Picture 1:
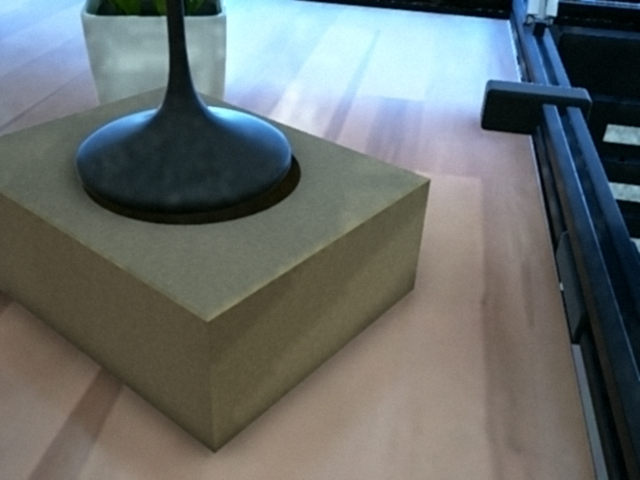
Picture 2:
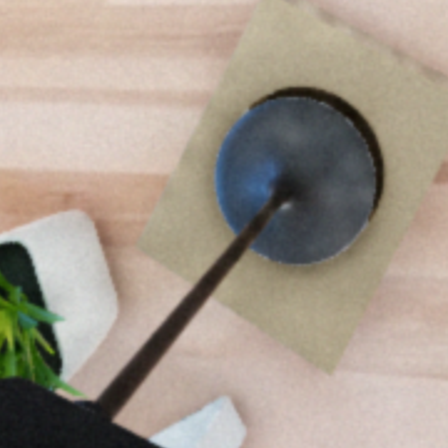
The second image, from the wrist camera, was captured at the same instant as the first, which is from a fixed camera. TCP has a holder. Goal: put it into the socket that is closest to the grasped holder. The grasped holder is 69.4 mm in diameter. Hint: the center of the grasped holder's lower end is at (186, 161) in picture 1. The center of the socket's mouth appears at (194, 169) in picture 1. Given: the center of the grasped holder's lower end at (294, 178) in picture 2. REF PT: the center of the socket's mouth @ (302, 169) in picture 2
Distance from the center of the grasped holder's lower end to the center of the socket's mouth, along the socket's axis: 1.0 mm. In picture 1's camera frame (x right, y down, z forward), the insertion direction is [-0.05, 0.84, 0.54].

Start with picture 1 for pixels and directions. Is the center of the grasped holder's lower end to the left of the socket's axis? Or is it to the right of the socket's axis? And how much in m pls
Left, 0.002 m
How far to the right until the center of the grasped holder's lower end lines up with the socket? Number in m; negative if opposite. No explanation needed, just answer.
0.002
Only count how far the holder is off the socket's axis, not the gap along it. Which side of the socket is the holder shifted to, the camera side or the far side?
The far side, 4 mm.
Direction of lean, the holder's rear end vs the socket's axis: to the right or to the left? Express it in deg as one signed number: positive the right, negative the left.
-1
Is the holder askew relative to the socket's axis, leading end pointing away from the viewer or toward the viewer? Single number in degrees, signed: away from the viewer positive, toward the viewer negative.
1
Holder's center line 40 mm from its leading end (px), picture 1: (177, 41)
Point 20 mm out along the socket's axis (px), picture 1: (190, 112)
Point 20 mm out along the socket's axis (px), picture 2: (291, 181)
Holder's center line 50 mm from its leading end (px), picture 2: (266, 213)
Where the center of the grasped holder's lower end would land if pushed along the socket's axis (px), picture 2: (295, 177)
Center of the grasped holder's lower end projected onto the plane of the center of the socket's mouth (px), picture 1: (186, 164)
